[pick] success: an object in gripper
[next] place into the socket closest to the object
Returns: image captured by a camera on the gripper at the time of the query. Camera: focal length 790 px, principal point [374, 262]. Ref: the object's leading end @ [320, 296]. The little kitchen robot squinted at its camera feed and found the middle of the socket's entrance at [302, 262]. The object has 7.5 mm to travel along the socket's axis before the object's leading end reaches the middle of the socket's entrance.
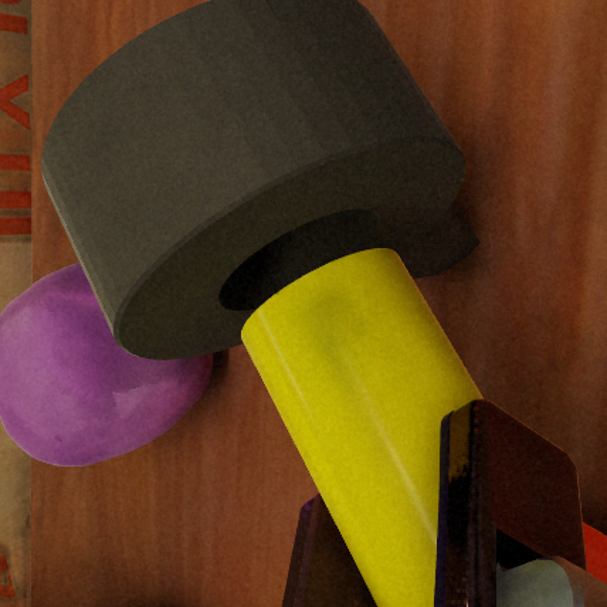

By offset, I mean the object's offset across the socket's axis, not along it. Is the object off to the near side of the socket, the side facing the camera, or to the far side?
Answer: near
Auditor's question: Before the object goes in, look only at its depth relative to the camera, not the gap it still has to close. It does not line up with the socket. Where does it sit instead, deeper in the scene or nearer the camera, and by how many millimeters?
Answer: Nearer the camera, 1.7 mm
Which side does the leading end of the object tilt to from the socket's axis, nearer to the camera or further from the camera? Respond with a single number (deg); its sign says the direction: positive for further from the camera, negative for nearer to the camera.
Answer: 0
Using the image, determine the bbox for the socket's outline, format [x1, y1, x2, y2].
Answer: [218, 209, 380, 310]
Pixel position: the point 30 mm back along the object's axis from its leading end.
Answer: [408, 456]
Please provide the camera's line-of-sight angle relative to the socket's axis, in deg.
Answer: 71 deg
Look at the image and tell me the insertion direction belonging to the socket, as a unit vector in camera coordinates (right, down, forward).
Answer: [-0.48, -0.83, 0.29]
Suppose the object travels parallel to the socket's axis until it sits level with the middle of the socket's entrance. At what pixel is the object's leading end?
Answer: [300, 259]
